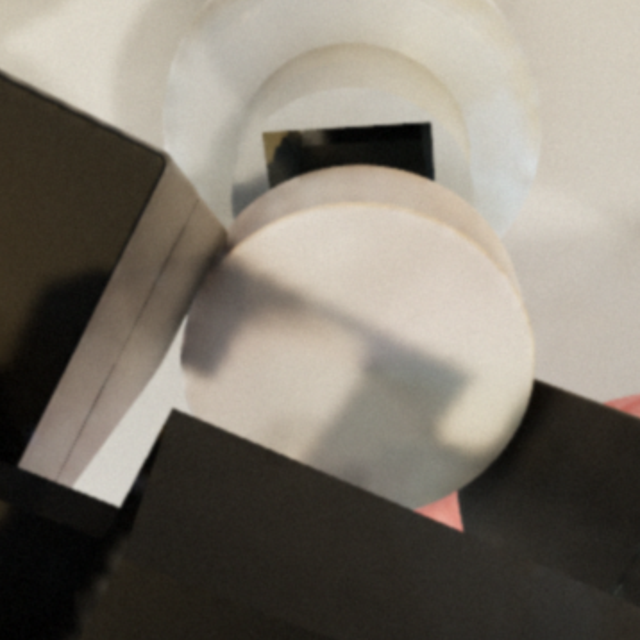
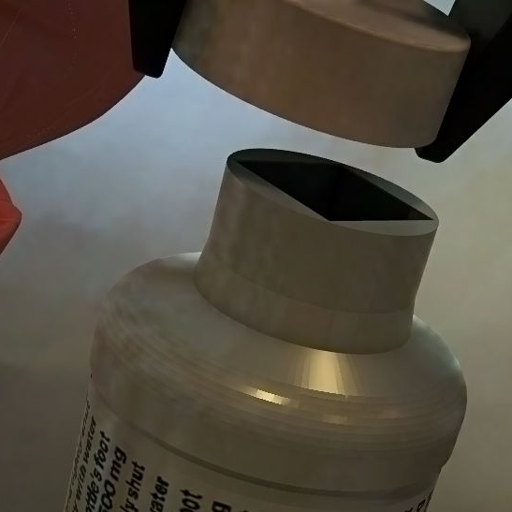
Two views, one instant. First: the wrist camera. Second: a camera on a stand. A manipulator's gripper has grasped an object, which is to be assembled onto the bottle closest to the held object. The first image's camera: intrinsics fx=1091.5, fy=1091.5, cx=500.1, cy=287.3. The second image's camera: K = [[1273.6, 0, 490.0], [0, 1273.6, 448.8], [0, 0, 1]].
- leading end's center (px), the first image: (362, 319)
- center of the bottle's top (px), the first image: (354, 204)
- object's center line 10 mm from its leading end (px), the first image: (361, 354)
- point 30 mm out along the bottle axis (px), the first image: (352, 315)
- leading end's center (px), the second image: (307, 84)
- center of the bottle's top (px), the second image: (335, 190)
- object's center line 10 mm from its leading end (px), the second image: (329, 17)
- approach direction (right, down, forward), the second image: [-0.31, 0.85, 0.42]
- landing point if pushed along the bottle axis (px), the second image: (287, 161)
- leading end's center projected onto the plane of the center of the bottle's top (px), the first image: (363, 277)
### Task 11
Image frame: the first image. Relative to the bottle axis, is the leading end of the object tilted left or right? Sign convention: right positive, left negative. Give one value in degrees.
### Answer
0.7
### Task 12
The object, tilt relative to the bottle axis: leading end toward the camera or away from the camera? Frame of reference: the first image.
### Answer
away
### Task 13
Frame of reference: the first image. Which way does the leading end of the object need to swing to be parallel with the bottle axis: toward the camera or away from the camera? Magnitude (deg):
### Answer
toward, 4.4 degrees
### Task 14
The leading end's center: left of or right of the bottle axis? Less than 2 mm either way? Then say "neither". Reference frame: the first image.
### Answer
neither
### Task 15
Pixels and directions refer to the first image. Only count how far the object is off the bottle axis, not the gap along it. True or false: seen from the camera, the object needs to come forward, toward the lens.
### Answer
True
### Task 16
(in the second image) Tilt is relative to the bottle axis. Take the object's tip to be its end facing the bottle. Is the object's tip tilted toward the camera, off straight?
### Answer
No.
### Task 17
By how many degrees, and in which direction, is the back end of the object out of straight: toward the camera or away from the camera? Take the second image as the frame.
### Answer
2.9°, toward the camera
